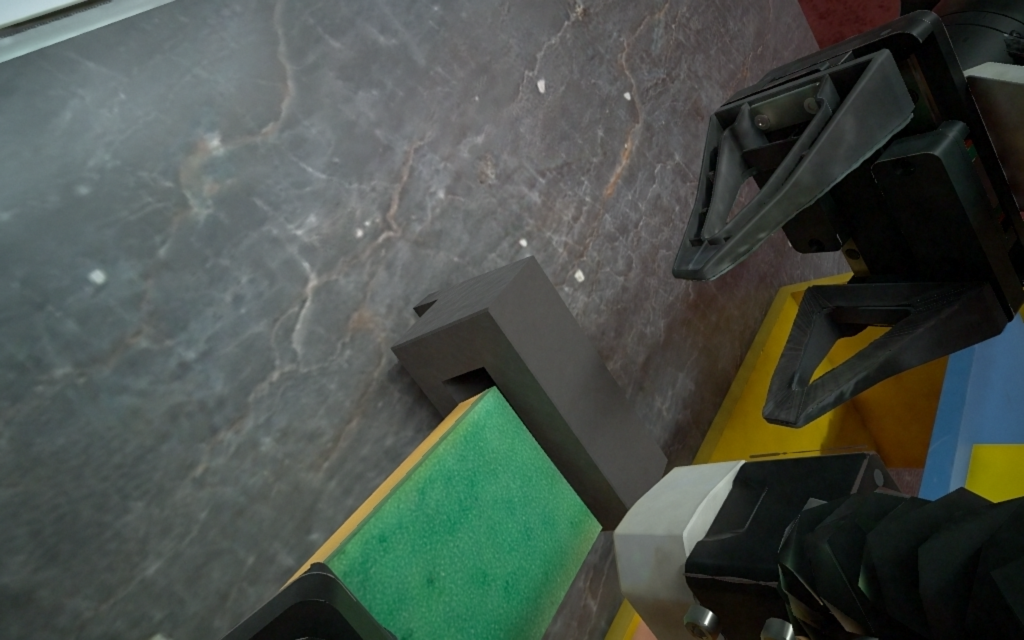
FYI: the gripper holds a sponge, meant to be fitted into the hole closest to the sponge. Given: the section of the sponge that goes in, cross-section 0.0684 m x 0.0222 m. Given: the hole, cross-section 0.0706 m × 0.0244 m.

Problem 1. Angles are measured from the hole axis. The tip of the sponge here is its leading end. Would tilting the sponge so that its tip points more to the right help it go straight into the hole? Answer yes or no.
no
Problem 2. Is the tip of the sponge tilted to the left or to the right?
The tip is tilted to the right.
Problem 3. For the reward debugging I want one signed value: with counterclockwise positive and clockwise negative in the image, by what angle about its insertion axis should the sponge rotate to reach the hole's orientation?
-7°
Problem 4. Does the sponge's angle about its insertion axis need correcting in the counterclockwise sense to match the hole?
No.
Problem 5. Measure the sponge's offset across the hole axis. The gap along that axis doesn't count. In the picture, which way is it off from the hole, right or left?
right
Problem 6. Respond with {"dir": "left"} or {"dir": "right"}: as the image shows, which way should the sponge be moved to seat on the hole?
{"dir": "left"}
